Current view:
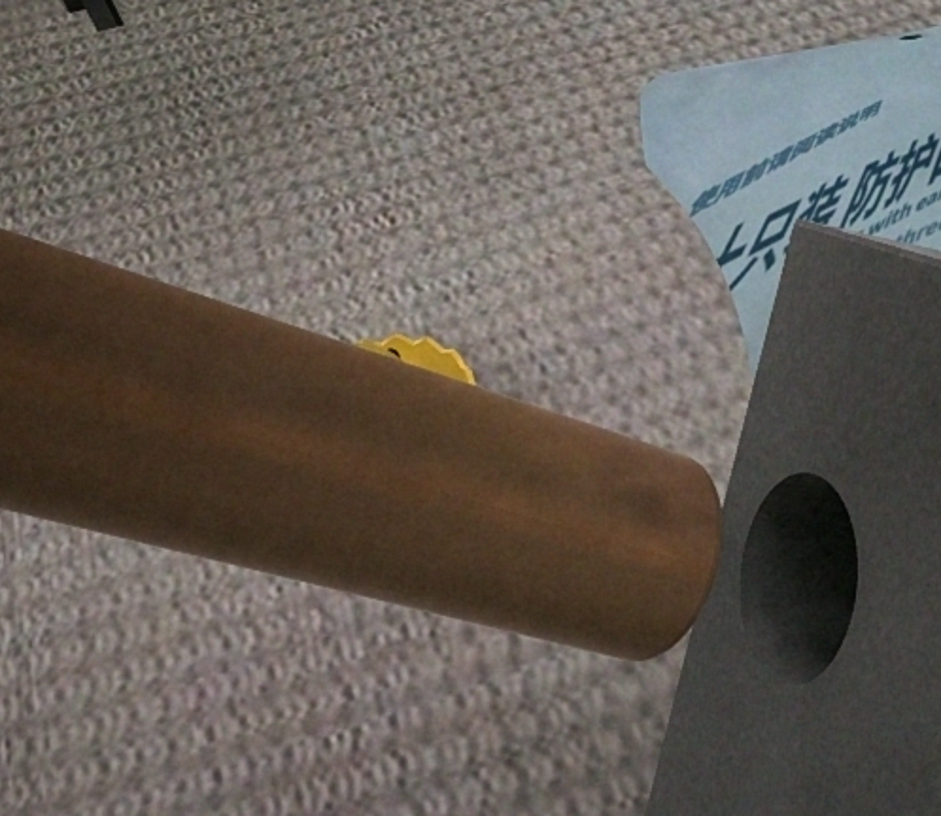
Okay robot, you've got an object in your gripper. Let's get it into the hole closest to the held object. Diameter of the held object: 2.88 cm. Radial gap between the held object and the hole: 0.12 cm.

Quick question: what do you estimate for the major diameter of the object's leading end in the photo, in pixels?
211
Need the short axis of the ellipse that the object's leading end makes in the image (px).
114
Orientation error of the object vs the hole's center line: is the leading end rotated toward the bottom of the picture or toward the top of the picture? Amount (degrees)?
8.9° down
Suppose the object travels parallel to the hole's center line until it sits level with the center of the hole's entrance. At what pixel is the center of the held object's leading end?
(814, 573)
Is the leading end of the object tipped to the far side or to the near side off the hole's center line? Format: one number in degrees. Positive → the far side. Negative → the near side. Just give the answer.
+5.2
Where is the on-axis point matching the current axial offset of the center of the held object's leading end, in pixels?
(646, 564)
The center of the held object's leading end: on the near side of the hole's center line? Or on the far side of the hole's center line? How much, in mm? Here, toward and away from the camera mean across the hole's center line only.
5 mm to the near side
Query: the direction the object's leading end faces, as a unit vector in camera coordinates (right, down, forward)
[0.81, 0.28, 0.51]
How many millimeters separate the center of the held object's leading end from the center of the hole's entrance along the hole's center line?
25 mm
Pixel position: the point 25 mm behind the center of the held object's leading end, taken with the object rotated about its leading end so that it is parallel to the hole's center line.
(492, 543)
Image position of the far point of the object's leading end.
(609, 553)
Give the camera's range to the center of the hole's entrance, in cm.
21.9 cm
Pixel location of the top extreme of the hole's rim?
(803, 472)
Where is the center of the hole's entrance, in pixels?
(795, 577)
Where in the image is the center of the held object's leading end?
(663, 559)
